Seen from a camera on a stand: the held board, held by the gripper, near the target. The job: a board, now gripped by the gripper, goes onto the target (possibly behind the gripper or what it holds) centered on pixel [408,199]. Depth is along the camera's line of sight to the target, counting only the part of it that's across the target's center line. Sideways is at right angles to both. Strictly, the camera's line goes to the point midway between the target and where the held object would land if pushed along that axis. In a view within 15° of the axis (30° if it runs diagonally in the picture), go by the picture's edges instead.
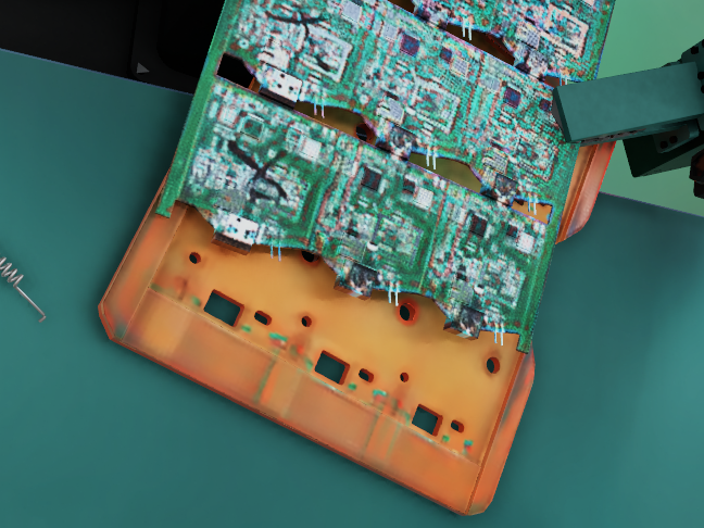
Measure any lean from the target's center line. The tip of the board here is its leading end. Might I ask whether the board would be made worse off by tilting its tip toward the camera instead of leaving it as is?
No
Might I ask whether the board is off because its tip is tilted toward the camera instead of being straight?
No
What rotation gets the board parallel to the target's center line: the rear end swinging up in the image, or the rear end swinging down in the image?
Down
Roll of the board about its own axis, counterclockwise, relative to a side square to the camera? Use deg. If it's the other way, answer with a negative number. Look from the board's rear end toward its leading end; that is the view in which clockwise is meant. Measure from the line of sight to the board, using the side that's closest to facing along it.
29.0
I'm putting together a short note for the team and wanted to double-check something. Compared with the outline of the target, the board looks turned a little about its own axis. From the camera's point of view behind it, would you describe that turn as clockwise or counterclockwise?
Counterclockwise
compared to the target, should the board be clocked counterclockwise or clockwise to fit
clockwise
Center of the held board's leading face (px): (421, 115)
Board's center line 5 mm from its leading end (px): (425, 111)
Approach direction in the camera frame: [-0.58, 0.07, 0.81]
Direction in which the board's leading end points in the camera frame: [-0.45, 0.05, 0.89]
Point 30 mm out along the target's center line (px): (445, 181)
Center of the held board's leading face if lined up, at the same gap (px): (431, 188)
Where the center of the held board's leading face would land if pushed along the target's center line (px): (398, 129)
